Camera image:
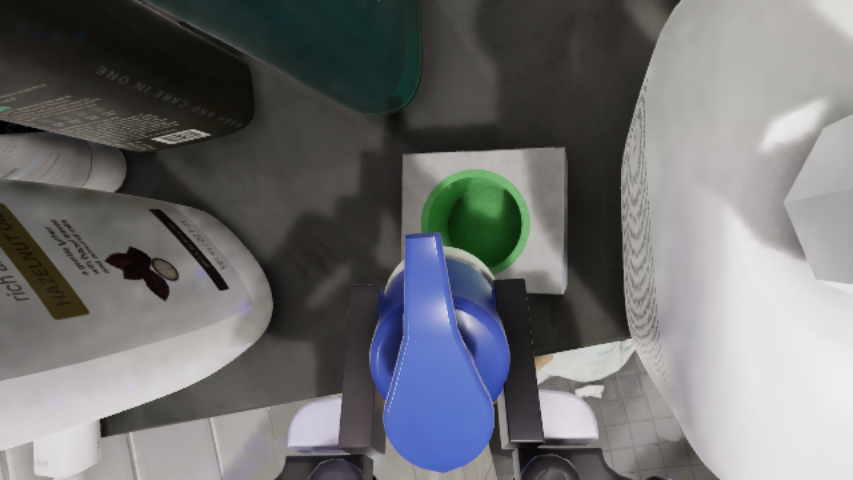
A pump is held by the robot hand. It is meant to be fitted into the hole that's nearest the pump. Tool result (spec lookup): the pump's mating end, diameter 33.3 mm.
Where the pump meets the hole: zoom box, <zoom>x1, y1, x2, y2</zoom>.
<zoom>160, 30, 610, 480</zoom>
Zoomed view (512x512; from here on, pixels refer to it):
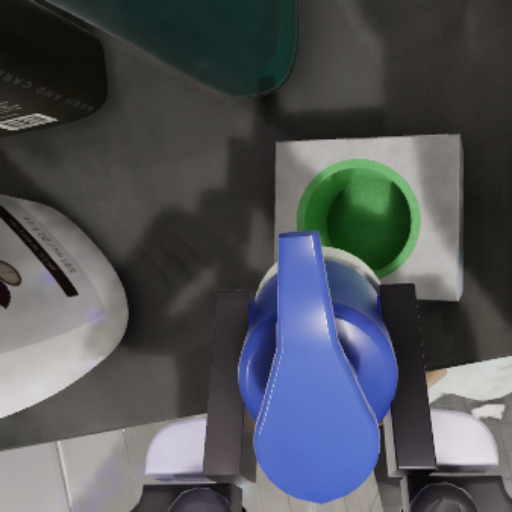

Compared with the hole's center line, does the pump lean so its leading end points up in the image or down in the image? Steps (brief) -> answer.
Leading end at (321, 307)
50 mm back along its center line: (320, 408)
If it were straight, that would be at (246, 335)
The difference has a component of 71.9 px down in the image
At about 5.78 px/mm, that's 71.9 / 5.78 = 12.4 mm
Its back end leans asin(12.4 / 50) = 14° that way, so its leading end points up in the image
So: up

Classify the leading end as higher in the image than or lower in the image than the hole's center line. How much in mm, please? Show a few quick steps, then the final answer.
Leading end at (321, 307), hole at (356, 220)
Gap along the axis ≈ 39.4 mm
Pushed straight in, it lands at (353, 294)
Its miss has a component of 73.8 px down in the image
Scale that way ≈ 3.13 px/mm
Offset = 73.8 / 3.13 = 23.6 mm
So: 23.6 mm lower

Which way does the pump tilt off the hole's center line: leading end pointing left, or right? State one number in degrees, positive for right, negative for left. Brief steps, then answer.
Leading end at (321, 307)
50 mm back along its center line: (320, 408)
If it were straight, that would be at (246, 335)
The difference has a component of 68.0 px right
At about 5.48 px/mm, that's 68.0 / 5.48 = 12.4 mm
Its back end leans asin(12.4 / 50) = 14° that way, so its leading end points left
So: -14
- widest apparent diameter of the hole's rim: 107 px
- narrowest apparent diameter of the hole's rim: 106 px
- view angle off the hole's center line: 12°
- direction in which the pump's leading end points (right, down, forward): [0.03, -0.24, 0.97]
